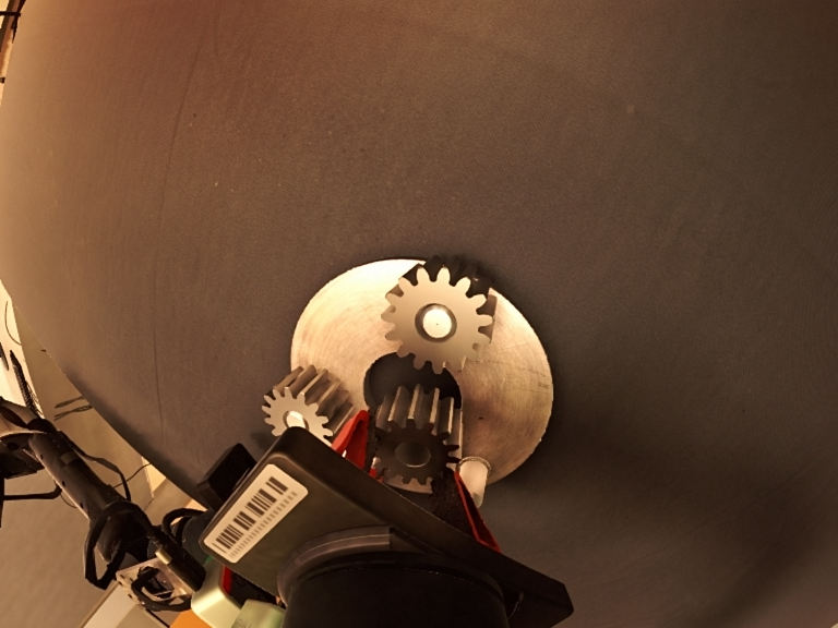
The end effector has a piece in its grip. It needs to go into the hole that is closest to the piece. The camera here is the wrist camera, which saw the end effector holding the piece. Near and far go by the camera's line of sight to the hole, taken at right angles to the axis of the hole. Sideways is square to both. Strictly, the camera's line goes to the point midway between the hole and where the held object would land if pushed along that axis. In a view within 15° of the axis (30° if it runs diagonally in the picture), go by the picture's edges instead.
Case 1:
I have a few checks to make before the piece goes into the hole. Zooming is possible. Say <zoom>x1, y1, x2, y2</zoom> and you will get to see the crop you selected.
<zoom>350, 300, 560, 510</zoom>
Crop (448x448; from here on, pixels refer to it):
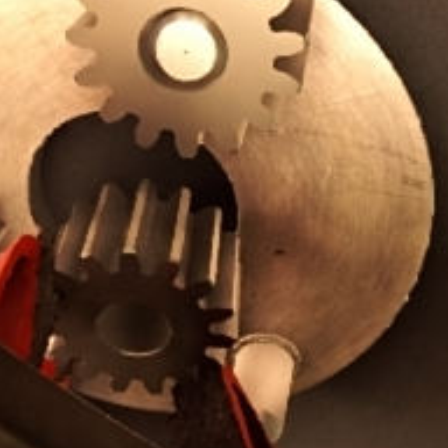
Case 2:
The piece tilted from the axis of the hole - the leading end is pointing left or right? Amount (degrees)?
Left, 7 degrees
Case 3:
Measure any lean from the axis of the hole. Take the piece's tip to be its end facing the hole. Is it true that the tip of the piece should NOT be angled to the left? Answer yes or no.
yes
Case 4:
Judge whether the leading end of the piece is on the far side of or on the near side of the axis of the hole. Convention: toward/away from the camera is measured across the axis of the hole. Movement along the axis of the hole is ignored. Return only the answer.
Far side
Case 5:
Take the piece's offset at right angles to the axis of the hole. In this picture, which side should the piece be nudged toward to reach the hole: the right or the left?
It should be nudged toward the left.
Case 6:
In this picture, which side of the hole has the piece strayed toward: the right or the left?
It has strayed toward the right.
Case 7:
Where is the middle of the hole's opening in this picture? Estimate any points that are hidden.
(129, 209)
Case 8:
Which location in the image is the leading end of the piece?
(149, 254)
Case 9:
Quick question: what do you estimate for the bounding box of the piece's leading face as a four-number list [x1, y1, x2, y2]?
[59, 178, 240, 320]
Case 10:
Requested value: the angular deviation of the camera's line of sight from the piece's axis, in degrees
40 degrees
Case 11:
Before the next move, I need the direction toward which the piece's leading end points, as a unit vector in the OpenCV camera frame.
[0.13, -0.38, 0.92]
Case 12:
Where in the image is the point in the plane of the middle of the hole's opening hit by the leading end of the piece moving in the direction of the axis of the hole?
(154, 242)
